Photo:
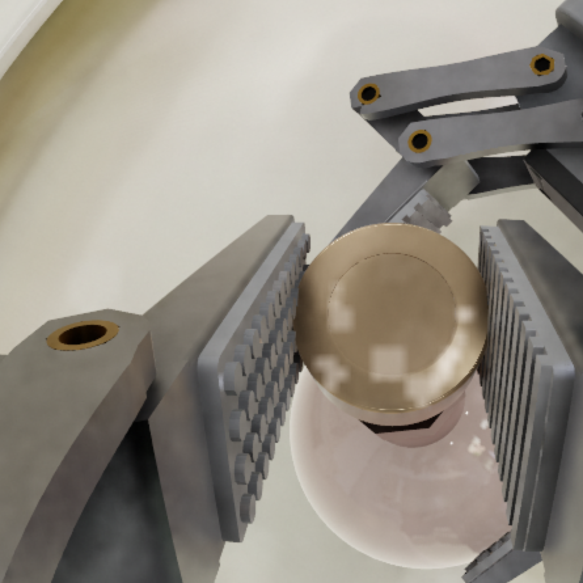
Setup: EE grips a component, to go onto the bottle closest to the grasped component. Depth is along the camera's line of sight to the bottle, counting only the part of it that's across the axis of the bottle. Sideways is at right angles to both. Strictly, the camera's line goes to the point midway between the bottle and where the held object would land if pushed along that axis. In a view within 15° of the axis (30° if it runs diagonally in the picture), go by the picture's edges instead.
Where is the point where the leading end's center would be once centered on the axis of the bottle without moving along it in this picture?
(393,359)

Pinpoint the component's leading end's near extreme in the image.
(435,416)

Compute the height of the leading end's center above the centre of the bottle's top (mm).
5.0 mm

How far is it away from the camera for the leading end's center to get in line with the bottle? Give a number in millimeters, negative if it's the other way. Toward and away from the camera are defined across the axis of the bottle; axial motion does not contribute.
-3.2

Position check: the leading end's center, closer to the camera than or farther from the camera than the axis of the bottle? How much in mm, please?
farther, 3.2 mm

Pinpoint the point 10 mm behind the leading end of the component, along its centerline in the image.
(392,321)

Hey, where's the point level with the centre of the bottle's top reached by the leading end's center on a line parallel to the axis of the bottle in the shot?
(397,346)

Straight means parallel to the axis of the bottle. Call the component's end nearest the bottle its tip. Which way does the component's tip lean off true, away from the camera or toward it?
Away

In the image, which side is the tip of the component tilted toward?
Left

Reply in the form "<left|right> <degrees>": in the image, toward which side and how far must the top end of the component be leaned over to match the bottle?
left 6

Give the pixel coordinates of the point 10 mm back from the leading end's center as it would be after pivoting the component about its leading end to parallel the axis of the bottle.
(383,321)

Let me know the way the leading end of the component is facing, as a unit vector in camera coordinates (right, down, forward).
[0.03, 0.24, 0.97]

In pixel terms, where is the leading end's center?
(393,338)

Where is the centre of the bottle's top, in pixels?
(397,366)
